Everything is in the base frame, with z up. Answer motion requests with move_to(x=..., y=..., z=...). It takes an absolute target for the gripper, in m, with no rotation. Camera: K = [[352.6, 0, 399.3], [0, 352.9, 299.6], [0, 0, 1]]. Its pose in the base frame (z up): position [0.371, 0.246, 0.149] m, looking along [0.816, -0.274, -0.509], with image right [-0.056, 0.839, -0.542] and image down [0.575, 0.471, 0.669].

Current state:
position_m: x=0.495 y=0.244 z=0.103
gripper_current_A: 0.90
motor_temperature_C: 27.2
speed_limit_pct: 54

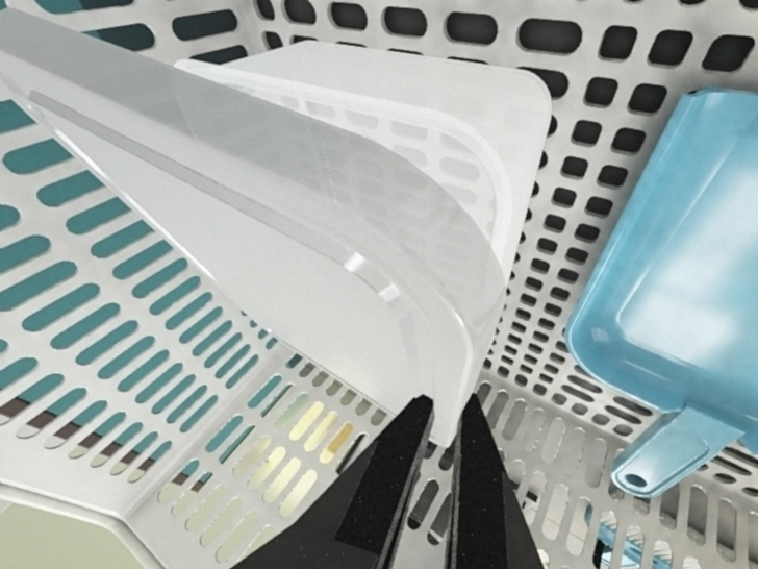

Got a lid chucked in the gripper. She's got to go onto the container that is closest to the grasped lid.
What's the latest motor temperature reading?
27.2 C
